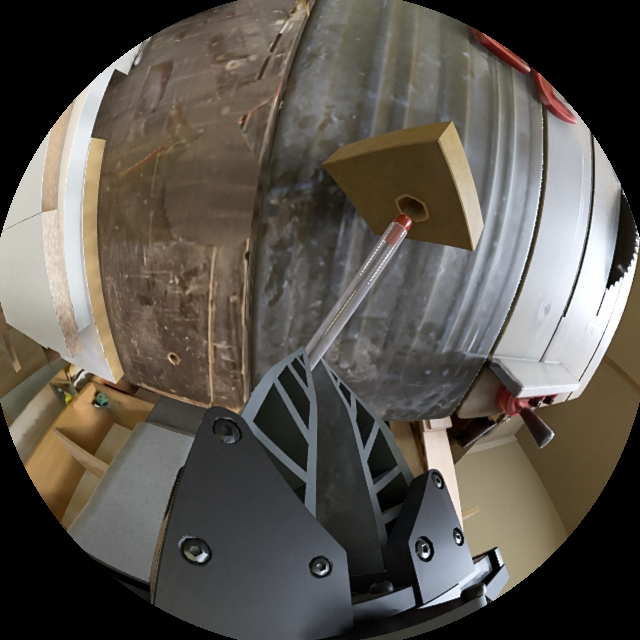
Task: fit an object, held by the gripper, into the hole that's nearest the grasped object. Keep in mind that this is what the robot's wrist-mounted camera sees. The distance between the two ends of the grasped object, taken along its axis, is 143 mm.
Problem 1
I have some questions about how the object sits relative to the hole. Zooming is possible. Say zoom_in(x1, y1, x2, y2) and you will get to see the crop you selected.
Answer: zoom_in(350, 150, 470, 270)
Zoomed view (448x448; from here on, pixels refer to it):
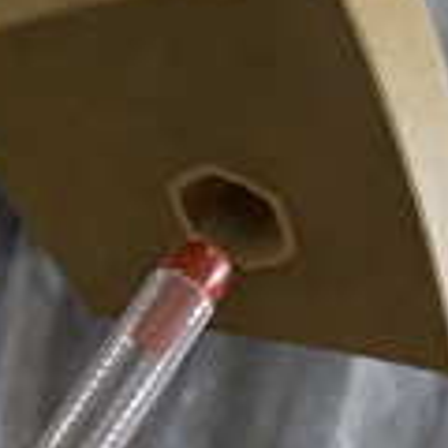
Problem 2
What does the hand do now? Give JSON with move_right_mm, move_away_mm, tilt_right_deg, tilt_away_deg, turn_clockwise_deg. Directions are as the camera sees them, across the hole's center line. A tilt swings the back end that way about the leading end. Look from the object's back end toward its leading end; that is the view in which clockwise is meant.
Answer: {"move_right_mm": 0.0, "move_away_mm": 2.3, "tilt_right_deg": 0, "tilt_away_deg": -12, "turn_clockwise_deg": 0}
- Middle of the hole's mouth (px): (231, 218)
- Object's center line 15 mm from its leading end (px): (139, 356)
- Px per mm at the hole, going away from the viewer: 5.2
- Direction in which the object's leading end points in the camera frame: [0.56, -0.81, -0.16]
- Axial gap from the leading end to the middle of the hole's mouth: 7.7 mm
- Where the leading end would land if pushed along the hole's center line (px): (237, 208)
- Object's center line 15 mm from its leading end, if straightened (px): (146, 347)
